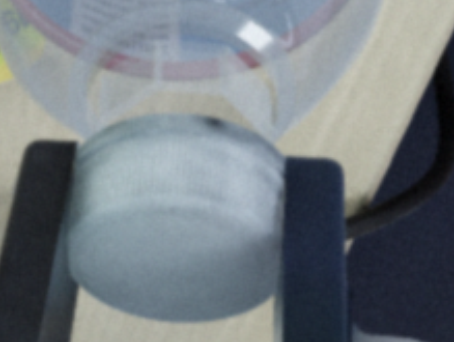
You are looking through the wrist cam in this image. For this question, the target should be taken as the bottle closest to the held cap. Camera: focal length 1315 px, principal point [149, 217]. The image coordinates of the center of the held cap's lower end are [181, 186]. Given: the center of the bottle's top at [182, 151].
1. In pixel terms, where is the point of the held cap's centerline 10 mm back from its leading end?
[176, 251]

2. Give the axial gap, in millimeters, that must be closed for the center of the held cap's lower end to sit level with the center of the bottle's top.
4.7 mm

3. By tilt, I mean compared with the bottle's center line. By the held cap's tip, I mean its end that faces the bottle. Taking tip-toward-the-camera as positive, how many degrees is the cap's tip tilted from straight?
10 degrees

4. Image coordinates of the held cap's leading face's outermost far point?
[183, 250]

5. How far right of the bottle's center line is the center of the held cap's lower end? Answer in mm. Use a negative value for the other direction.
-0.1

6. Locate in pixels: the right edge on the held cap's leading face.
[296, 191]

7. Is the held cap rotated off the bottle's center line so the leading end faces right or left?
Right

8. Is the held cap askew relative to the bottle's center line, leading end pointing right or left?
Right

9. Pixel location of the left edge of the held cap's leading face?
[67, 180]

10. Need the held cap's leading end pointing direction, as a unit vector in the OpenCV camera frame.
[0.08, -0.81, 0.58]

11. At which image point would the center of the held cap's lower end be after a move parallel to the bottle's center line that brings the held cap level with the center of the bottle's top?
[181, 161]

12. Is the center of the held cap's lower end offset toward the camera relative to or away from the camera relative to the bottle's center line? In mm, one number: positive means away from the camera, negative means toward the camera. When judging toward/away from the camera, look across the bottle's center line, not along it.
1.7

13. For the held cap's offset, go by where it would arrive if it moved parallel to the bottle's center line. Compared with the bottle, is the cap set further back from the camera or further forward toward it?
Further back

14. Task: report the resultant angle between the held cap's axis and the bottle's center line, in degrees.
11
